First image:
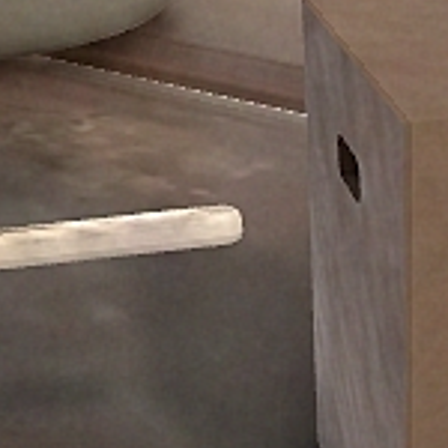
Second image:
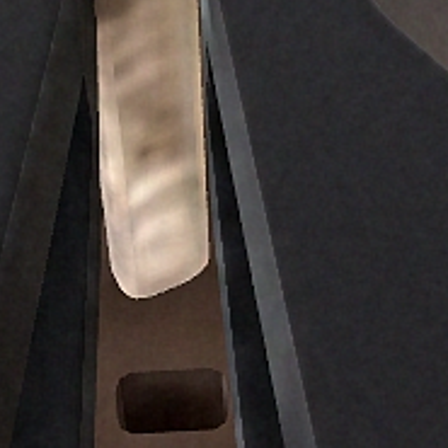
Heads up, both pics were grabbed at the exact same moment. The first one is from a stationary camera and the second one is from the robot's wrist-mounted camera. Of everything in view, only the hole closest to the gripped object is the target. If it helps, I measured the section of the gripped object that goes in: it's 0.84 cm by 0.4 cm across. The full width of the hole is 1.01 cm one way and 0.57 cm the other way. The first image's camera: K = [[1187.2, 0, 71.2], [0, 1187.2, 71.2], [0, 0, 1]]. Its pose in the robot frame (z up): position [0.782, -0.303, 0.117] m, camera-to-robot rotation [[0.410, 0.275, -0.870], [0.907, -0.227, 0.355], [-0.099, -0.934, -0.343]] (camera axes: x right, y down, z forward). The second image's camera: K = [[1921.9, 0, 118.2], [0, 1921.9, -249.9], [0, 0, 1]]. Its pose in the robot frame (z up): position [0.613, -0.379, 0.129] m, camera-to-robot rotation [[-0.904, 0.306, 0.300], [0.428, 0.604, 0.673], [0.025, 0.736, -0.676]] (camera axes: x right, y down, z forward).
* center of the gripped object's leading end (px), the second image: (161, 274)
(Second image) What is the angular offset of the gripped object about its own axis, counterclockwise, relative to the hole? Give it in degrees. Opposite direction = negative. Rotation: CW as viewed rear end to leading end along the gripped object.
21
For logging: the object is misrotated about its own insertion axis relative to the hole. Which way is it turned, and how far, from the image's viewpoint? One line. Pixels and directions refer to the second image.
counterclockwise 21 degrees
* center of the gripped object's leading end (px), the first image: (240, 222)
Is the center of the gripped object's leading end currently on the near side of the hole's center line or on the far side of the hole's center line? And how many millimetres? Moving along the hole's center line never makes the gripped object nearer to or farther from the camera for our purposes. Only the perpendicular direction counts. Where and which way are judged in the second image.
6 mm to the far side
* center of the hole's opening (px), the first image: (348, 168)
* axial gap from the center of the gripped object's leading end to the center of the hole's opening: 13 mm
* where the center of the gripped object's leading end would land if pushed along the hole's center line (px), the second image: (167, 342)
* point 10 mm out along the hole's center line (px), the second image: (167, 351)
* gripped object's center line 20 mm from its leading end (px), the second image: (151, 153)
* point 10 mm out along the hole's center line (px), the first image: (264, 177)
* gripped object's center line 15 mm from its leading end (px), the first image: (115, 236)
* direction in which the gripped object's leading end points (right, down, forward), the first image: [0.99, -0.11, 0.00]
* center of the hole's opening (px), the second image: (172, 400)
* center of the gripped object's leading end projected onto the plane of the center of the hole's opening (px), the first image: (350, 210)
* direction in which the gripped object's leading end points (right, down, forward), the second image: [0.06, 0.67, 0.74]
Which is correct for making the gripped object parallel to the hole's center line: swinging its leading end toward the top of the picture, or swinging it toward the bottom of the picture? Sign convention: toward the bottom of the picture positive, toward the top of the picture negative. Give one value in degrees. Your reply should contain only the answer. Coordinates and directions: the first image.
0
